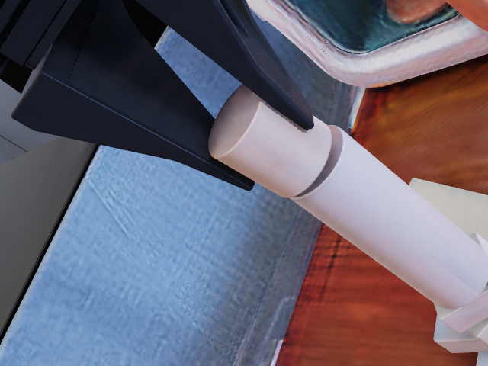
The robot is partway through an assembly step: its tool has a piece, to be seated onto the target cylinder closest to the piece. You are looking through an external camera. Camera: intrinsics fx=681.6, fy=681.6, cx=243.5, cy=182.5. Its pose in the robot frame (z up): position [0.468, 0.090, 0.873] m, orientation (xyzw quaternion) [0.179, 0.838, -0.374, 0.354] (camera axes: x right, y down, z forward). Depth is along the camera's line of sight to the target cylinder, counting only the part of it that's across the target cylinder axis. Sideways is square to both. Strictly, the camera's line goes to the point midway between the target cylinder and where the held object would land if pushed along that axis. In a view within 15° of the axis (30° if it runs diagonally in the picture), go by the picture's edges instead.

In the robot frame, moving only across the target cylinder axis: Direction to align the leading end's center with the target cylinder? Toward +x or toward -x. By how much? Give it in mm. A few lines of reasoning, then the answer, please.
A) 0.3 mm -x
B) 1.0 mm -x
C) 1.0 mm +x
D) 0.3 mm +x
Move toward the bottom of the picture ≈ -1.6 mm, along [0.90, 0.44, 0.00]
Move further from the camera ≈ 1.0 mm, along [0.44, -0.90, 0.00]
x: -1.6 × 0.9 + 1.0 × 0.44 = -1.0 mm
Answer: B
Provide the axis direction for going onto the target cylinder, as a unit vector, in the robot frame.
[0.00, 0.00, -1.00]
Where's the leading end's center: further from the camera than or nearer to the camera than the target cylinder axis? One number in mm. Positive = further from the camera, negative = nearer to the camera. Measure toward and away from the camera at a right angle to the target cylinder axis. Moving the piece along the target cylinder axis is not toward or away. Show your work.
Leading end at (303, 160), target cylinder at (310, 160)
Gap along the axis ≈ 2.9 mm
Pushed straight on, it lands at (309, 164)
Its miss has a component of 1.5 px nearer to the camera
Scale that way ≈ 1.5 px/mm
Offset = 1.5 / 1.5 = 1.0 mm
Answer: -1.0
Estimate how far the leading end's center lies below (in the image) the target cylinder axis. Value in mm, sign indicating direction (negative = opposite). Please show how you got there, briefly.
Leading end at (303, 160), target cylinder at (310, 160)
Gap along the axis ≈ 2.9 mm
Pushed straight on, it lands at (309, 164)
Its miss has a component of 4.5 px toward the bottom of the picture
Scale that way ≈ 2.88 px/mm
Offset = 4.5 / 2.88 = 1.6 mm
Answer: +1.6
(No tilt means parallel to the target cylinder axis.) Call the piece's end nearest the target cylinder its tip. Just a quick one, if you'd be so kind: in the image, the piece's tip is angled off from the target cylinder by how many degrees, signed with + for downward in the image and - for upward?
-5°
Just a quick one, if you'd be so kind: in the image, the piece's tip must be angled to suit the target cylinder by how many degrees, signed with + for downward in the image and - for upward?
+5°
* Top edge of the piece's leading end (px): (326, 124)
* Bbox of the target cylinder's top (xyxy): [280, 124, 344, 198]
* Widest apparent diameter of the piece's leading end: 85 px
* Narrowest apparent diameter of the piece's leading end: 41 px
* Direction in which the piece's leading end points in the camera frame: [0.79, 0.44, 0.43]
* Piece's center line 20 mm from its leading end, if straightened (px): (262, 129)
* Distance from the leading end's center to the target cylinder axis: 1.9 mm
